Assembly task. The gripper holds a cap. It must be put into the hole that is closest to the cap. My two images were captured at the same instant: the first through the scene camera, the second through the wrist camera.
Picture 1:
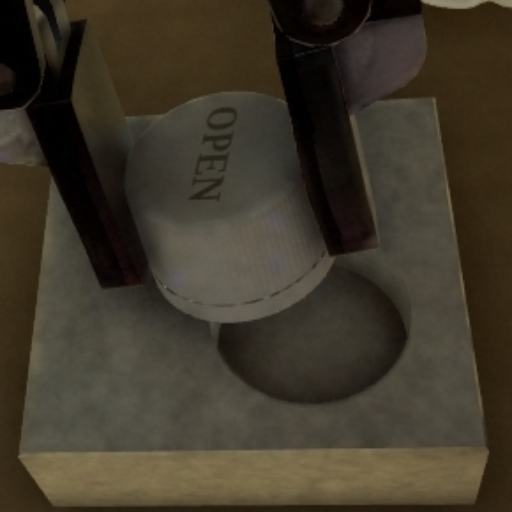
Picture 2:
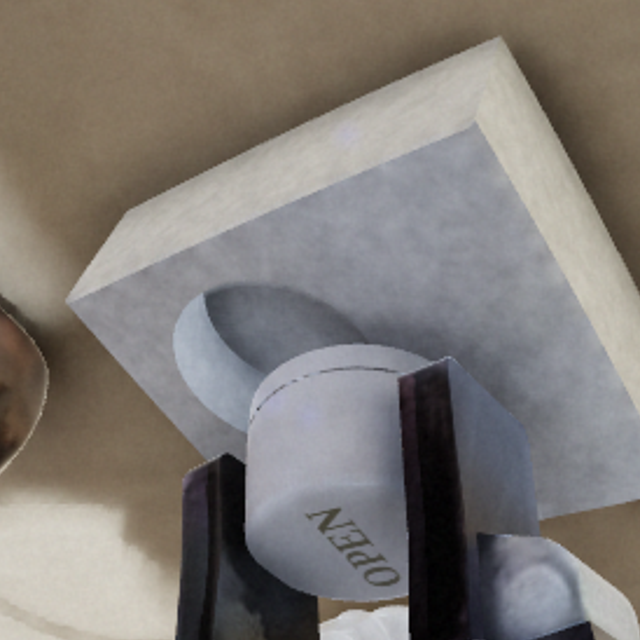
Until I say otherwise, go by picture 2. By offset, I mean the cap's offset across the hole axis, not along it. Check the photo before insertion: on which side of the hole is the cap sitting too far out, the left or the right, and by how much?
The right, 13.8 mm
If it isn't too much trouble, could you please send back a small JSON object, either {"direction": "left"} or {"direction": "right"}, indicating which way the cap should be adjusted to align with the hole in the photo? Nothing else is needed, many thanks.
{"direction": "left"}
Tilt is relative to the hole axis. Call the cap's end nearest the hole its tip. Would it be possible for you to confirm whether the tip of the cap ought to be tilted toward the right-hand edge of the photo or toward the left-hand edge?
It ought to be tilted toward the right-hand edge.
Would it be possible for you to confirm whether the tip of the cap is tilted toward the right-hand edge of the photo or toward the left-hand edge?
It is tilted toward the left-hand edge.
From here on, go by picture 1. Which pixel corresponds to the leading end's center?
(244, 246)
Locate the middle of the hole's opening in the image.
(308, 309)
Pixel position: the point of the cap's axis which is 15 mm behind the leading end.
(223, 182)
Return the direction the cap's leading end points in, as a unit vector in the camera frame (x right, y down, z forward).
[0.28, 0.72, 0.63]
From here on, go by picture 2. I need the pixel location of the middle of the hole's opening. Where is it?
(275, 369)
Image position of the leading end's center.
(360, 419)
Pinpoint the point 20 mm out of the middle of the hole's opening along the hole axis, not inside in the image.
(231, 471)
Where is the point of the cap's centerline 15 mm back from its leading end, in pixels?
(358, 508)
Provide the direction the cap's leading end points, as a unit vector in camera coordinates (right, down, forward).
[0.03, -0.79, 0.62]
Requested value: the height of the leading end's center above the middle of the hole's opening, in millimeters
4.0
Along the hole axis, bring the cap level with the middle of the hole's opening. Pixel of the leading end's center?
(366, 399)
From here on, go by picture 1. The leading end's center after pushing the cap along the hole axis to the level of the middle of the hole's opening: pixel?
(246, 258)
